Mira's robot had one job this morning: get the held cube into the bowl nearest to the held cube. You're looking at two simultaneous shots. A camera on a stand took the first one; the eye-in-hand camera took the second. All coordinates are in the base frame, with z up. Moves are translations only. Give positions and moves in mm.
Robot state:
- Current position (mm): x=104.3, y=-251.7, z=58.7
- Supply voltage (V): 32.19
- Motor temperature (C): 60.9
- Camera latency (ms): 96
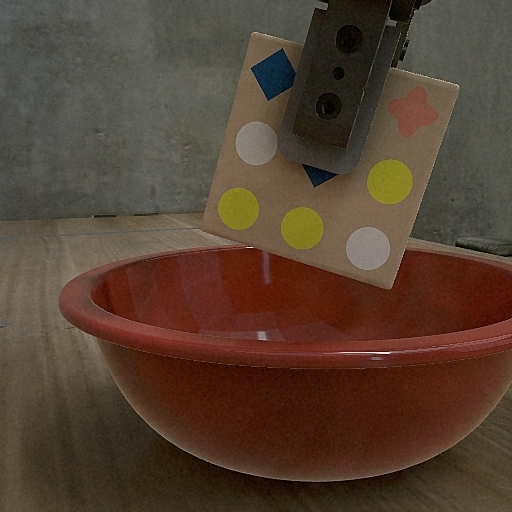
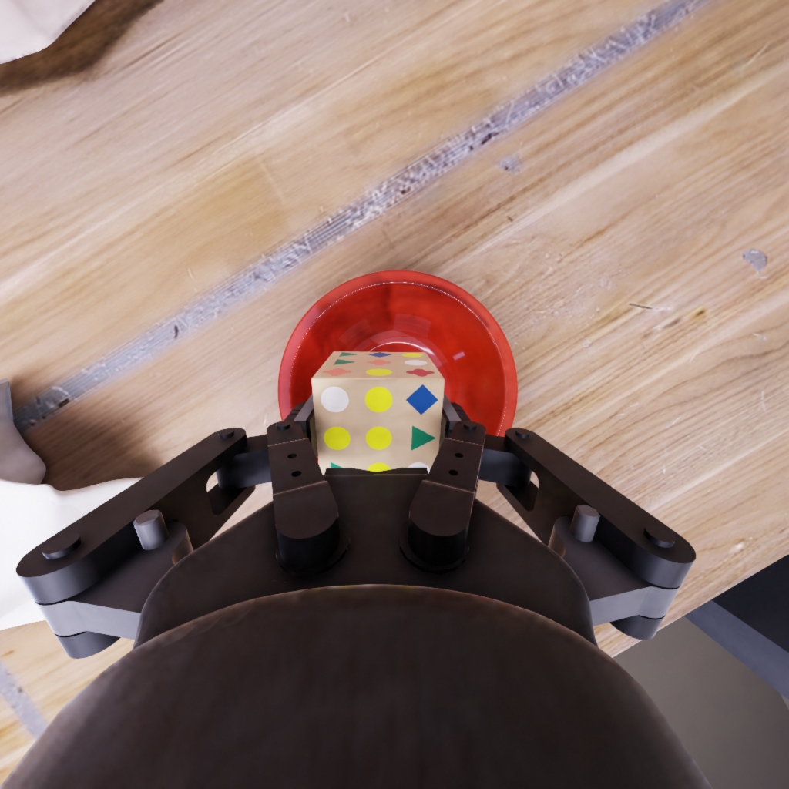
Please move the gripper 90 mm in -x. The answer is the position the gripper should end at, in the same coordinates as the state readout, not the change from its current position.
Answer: x=14.3, y=-251.7, z=58.7
